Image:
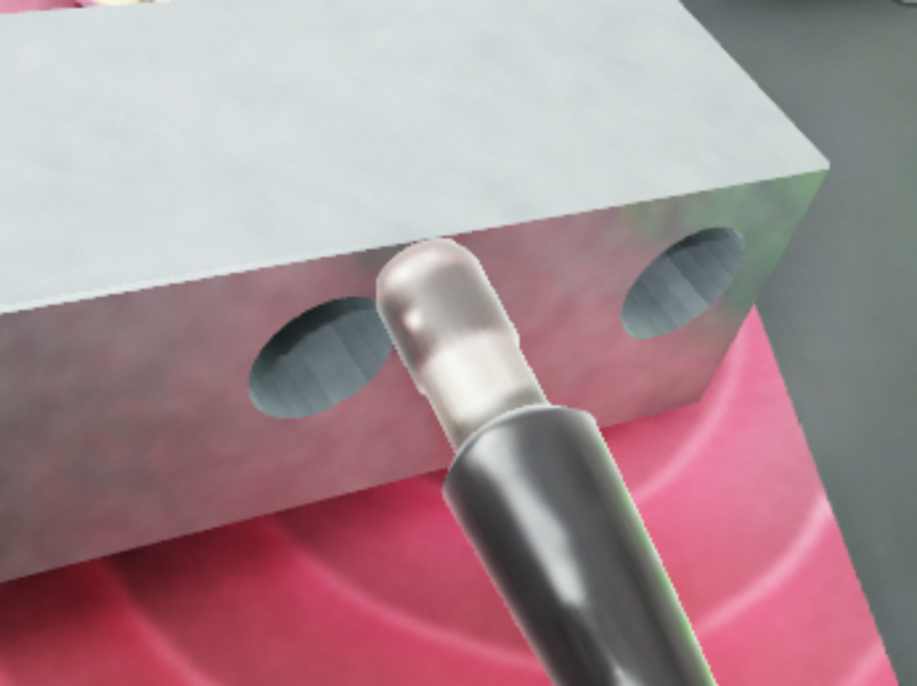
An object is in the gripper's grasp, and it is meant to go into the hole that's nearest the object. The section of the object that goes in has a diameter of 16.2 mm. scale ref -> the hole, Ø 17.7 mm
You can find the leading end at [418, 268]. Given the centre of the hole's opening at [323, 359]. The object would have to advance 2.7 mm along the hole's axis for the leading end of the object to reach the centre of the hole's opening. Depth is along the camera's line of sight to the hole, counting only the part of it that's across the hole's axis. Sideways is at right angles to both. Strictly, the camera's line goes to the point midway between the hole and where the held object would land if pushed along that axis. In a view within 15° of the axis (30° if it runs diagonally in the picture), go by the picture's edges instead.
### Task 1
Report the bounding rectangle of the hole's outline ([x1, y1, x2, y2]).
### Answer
[247, 296, 396, 418]
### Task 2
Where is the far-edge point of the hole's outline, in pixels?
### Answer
[351, 396]
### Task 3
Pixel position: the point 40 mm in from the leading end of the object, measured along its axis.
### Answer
[592, 605]
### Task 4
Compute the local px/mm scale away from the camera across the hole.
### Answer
5.4
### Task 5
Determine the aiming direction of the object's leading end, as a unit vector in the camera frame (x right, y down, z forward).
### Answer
[-0.40, -0.85, 0.35]
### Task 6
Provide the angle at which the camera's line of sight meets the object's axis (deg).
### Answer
60.2 degrees
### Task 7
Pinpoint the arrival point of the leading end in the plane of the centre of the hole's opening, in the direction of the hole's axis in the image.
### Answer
[405, 250]
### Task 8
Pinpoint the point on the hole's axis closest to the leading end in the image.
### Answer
[334, 377]
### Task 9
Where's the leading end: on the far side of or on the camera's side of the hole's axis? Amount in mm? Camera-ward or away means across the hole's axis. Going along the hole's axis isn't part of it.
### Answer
camera's side, 7.5 mm
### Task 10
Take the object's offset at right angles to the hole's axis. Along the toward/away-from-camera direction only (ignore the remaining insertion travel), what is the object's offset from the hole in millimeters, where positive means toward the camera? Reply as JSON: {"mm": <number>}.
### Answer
{"mm": 7.5}
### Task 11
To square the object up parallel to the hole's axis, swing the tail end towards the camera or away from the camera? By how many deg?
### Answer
towards, 6.1 degrees
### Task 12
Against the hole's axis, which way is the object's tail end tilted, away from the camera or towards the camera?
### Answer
away
